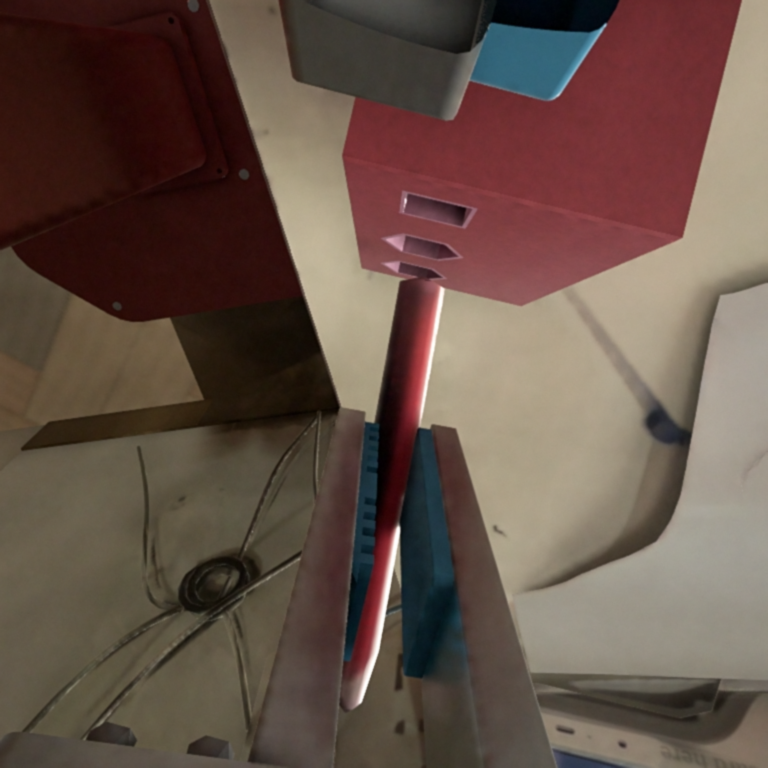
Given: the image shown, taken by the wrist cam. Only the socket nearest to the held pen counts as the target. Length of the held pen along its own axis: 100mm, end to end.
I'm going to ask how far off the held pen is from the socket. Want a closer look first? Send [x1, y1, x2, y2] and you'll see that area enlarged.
[280, 200, 550, 470]
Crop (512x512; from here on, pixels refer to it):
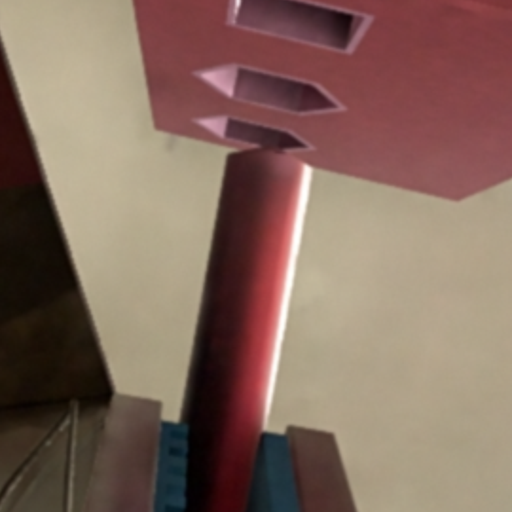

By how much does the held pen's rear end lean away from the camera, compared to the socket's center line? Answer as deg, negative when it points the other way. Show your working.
If it were straight, the held pen would be seen about 80° from end-on
It's seen about 77° from end-on
Its rear end leans 80 - 77 = 3° nearer to the camera, so its leading end points further from the camera
Final answer: -3

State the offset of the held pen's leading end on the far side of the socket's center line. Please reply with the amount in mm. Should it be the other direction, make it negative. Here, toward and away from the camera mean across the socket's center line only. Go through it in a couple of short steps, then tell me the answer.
Leading end at (272, 144), socket at (269, 91)
Gap along the axis ≈ 4.8 mm
Pushed straight in, it lands at (281, 105)
Its miss has a component of 11.6 px further from the camera
Scale that way ≈ 1.95 px/mm
Offset = 11.6 / 1.95 = 5.9 mm
Final answer: 5.9

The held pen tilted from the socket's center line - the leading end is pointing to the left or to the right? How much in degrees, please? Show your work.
Leading end at (272, 144)
30 mm back along its center line: (228, 390)
If it were straight, that would be at (215, 387)
The difference has a component of 13.7 px to the right
At about 8.31 px/mm, that's 13.7 / 8.31 = 1.6 mm
Its rear end leans asin(1.6 / 30) = 3° that way, so its leading end points to the left
Final answer: left, 3°

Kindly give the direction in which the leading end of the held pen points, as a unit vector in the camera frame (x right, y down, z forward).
[0.18, -0.98, 0.02]

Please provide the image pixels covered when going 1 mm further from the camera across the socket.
2.1

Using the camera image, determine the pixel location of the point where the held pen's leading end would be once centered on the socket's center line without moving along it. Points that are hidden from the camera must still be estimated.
(260, 132)
